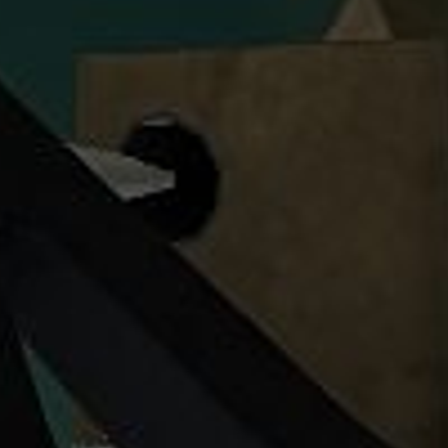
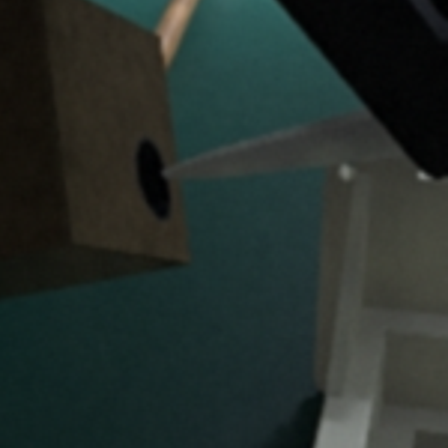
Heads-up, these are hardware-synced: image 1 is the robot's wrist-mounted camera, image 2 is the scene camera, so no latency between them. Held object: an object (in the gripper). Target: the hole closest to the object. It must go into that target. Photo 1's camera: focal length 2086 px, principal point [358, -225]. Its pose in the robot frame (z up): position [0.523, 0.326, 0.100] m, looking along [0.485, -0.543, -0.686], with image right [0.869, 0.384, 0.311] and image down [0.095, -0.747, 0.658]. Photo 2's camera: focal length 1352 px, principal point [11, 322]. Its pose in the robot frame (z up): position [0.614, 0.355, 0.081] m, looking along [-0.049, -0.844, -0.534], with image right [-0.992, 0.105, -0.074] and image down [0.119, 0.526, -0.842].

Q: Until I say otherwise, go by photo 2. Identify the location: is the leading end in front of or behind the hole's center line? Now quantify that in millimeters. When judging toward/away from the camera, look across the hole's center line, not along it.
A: in front, 1.5 mm
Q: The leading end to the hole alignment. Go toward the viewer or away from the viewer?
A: away
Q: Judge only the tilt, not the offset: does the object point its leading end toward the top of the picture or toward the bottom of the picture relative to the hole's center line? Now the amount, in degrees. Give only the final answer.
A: up, 1°
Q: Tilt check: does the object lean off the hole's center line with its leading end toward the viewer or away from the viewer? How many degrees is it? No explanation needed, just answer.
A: toward, 2°
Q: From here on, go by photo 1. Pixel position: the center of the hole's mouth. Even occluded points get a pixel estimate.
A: [166, 178]
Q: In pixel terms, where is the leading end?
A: [169, 180]
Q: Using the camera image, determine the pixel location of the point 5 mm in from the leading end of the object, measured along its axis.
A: [128, 178]
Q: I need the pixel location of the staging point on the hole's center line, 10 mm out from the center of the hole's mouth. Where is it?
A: [86, 176]
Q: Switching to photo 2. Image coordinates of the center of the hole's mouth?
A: [154, 180]
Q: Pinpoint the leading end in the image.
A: [163, 174]
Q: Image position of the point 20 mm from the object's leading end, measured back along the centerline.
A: [335, 140]
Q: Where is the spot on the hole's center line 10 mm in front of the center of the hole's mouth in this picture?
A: [234, 162]
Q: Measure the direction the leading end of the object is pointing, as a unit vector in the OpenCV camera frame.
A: [-0.88, 0.13, 0.46]
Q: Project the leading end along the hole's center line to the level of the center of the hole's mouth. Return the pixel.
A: [148, 177]
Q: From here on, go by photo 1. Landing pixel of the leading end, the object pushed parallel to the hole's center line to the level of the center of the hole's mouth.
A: [184, 180]
